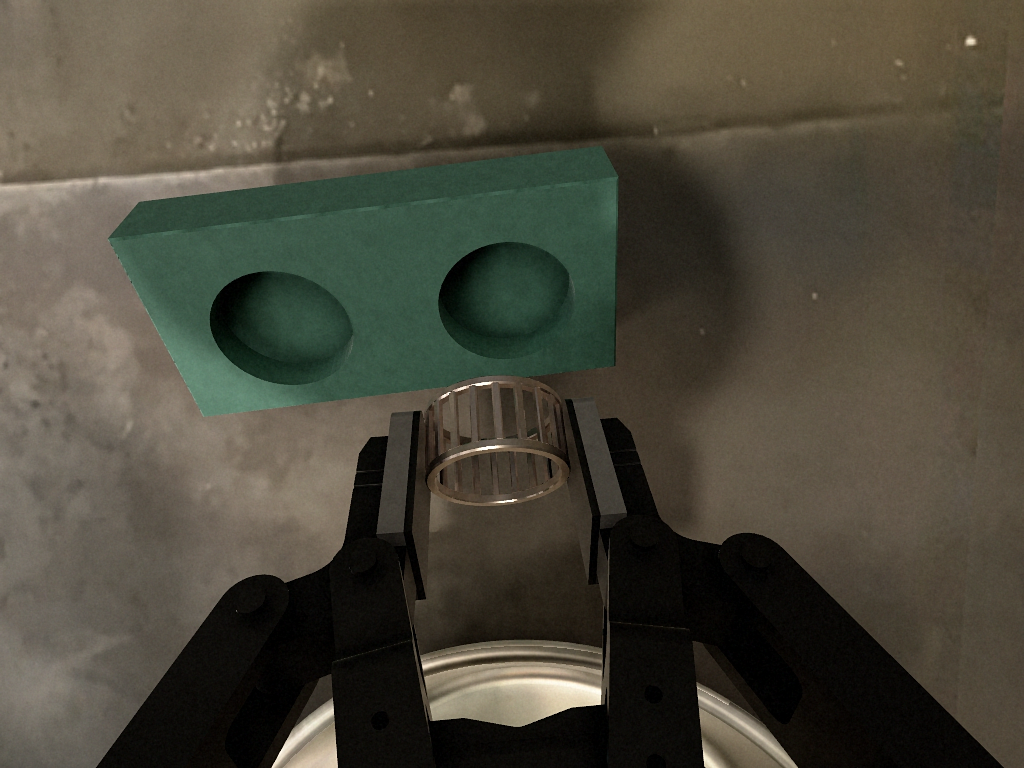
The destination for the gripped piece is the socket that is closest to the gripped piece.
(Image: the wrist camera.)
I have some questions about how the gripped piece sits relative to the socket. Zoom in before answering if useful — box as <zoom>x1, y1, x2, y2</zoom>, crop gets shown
<zoom>300, 170, 670, 540</zoom>
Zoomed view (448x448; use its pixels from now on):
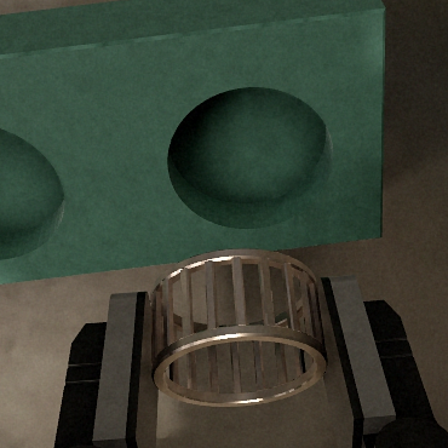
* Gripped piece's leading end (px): (234, 291)
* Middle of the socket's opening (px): (250, 162)
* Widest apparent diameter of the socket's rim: 166 px
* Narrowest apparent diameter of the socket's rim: 140 px
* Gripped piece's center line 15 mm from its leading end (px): (239, 360)
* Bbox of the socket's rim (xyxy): [167, 87, 333, 228]
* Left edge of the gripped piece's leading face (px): (151, 300)
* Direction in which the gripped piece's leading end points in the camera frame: [-0.08, -0.85, 0.52]
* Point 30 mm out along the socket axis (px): (262, 243)
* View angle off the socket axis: 33 degrees
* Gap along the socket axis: 36.0 mm
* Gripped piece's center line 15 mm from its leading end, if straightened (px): (238, 345)
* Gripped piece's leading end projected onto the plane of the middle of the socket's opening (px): (224, 190)
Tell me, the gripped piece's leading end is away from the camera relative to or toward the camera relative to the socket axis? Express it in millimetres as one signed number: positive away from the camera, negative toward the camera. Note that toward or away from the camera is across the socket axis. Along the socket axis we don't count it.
6.9
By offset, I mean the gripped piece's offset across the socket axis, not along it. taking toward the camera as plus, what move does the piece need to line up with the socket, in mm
+6.9 mm
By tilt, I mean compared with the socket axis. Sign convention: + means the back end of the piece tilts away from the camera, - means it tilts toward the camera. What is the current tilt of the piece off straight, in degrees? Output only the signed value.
+19
